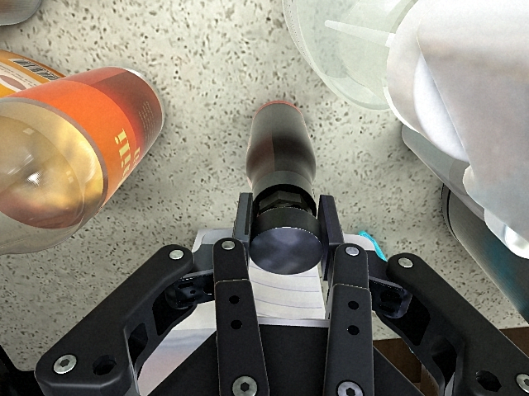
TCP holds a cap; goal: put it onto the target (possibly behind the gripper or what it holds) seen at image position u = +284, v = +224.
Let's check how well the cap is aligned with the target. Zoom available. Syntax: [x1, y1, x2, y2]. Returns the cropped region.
[220, 150, 340, 270]
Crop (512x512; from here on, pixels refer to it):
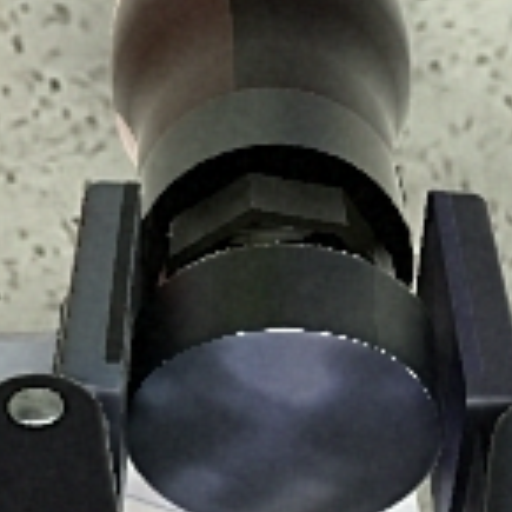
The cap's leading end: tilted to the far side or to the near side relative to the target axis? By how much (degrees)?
near side, 15 degrees
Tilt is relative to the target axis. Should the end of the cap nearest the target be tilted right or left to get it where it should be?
left
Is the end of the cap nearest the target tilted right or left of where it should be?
right
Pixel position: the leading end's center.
(282, 349)
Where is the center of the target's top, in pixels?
(275, 317)
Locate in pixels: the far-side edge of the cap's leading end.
(290, 447)
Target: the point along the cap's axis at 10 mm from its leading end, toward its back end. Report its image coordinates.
(282, 422)
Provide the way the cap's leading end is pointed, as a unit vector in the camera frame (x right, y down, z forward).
[0.04, -0.67, 0.74]
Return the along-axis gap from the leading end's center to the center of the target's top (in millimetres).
6.5 mm
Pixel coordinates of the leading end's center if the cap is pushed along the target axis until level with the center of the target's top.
(280, 317)
